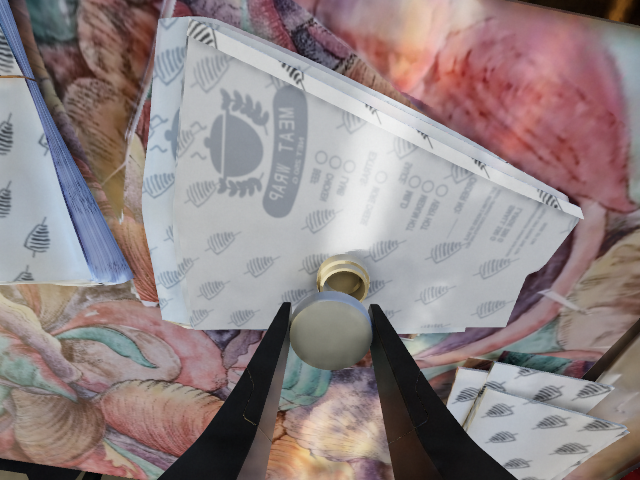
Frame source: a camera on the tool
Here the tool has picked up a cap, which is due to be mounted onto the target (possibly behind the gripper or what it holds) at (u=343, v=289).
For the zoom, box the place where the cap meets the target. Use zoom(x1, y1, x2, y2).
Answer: zoom(250, 210, 420, 380)
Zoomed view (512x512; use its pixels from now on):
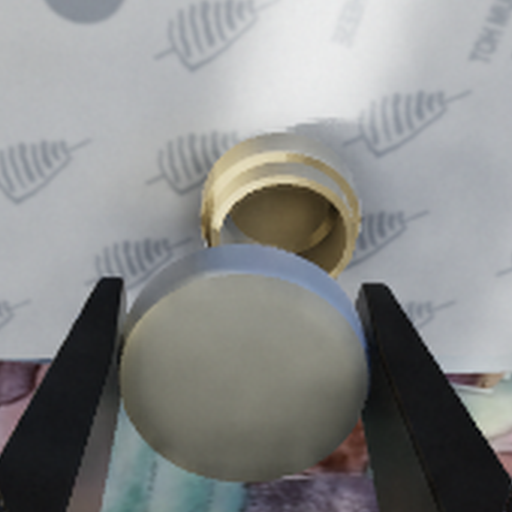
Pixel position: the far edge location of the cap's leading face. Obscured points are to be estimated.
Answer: (249, 446)
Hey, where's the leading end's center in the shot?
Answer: (242, 349)
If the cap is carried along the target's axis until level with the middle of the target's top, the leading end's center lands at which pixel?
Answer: (240, 197)
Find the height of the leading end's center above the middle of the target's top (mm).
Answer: 48.0
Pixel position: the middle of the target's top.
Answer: (282, 239)
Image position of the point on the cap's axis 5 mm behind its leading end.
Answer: (242, 370)
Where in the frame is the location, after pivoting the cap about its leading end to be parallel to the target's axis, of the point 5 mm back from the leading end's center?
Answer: (242, 372)
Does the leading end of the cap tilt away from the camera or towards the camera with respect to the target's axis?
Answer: Away
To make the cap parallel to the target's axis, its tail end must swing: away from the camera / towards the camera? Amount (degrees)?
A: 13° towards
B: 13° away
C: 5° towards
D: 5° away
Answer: D
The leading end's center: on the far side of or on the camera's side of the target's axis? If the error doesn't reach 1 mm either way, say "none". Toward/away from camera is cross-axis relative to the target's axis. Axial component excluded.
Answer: Camera's side
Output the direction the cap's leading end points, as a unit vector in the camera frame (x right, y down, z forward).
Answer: [0.03, -0.29, 0.96]
